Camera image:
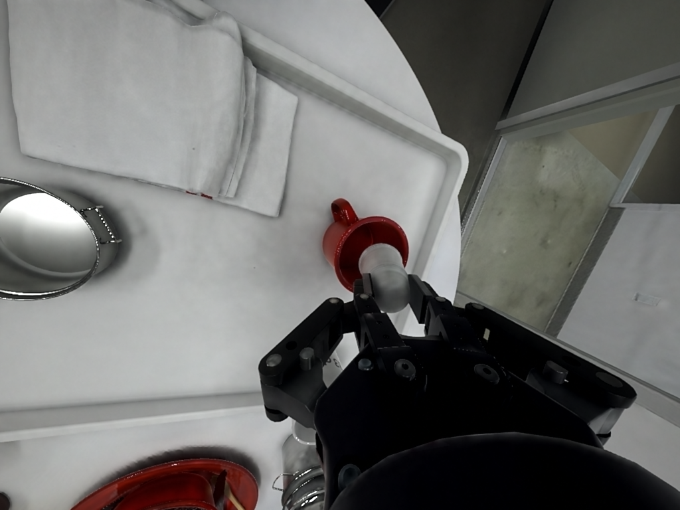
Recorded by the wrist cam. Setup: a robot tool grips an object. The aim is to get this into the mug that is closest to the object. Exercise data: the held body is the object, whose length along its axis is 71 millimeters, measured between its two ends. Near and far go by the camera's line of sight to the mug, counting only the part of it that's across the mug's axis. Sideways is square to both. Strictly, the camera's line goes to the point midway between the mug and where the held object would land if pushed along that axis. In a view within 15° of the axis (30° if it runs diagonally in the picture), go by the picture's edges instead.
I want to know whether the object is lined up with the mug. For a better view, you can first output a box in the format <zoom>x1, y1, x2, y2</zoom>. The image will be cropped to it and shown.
<zoom>290, 150, 480, 340</zoom>
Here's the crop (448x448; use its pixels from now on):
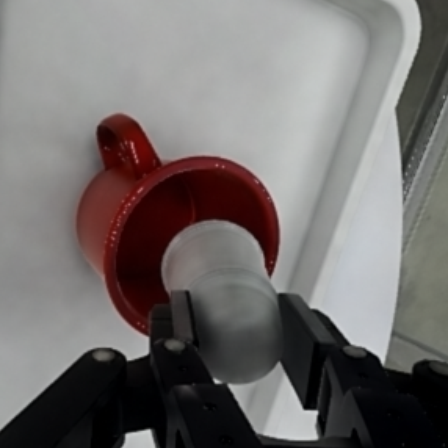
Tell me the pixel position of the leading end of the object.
[212, 268]
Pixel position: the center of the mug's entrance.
[199, 255]
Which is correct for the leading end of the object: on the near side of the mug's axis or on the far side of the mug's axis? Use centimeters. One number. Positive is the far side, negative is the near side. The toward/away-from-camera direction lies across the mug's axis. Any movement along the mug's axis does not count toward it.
0.29
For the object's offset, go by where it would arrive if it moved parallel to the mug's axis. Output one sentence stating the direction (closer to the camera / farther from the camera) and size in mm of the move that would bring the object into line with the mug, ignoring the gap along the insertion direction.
Move it 2.9 mm closer to the camera.
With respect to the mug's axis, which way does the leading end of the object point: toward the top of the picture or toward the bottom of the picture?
Up
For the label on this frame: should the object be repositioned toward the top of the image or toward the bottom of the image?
Top
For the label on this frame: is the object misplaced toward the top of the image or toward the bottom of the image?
Bottom
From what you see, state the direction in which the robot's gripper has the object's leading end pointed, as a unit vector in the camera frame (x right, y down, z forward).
[0.06, -0.32, 0.95]
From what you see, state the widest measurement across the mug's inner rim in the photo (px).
176
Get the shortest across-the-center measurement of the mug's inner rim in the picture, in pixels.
149
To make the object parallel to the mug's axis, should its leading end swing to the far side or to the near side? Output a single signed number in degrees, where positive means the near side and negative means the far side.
17.4
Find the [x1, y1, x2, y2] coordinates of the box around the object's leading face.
[161, 219, 263, 314]
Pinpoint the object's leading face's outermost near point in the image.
[171, 240]
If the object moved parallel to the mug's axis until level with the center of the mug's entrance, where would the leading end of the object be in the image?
[201, 262]
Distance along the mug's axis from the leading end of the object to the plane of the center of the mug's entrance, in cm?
0.98 cm
